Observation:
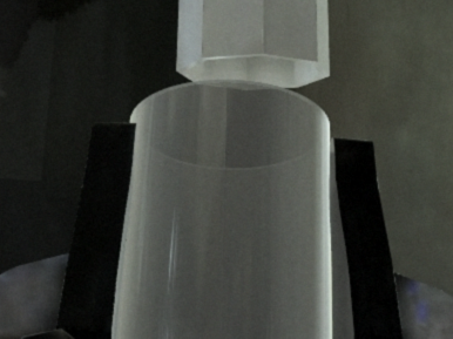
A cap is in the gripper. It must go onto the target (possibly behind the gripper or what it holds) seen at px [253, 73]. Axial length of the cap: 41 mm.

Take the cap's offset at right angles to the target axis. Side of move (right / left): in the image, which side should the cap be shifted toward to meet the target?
Right
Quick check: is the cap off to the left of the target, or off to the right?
It's off to the left.
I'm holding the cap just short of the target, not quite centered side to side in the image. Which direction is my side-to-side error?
Leftward.
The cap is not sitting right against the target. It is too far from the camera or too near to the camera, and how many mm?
Too near to the camera, by 9 mm.
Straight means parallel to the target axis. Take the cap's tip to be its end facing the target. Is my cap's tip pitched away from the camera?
Yes.
